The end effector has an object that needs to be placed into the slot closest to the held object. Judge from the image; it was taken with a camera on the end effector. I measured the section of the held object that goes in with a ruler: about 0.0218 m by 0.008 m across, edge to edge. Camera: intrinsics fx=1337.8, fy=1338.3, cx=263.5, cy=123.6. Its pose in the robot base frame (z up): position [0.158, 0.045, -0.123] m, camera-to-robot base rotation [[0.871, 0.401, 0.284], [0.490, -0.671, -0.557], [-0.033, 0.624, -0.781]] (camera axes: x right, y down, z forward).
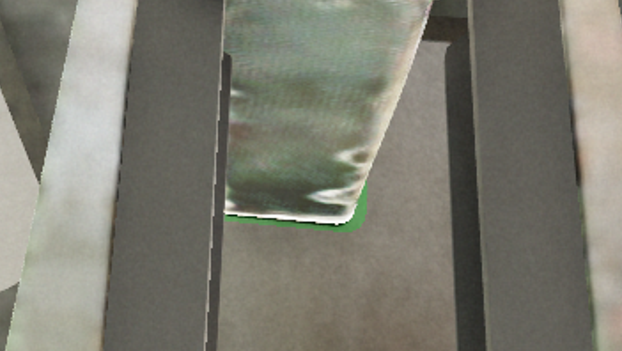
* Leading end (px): [283, 197]
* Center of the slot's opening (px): [285, 193]

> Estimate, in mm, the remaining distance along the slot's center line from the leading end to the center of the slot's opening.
Unclear from nearly end-on: about 22 to 46 mm. A look from the side would help.
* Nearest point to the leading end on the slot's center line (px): [289, 153]
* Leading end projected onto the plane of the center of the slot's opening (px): [280, 232]

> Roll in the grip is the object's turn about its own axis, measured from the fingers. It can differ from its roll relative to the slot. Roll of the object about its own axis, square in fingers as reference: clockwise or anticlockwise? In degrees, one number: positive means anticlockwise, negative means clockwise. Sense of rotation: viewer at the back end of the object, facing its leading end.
-3

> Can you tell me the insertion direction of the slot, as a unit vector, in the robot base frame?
[0.38, -0.73, -0.56]

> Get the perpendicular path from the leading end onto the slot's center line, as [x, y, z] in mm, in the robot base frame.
[-1.3, 3.8, -5.8]

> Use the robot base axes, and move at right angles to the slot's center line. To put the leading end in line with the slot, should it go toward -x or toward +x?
-x

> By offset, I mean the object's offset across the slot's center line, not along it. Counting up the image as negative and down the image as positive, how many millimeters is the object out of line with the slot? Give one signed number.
+6.9 mm
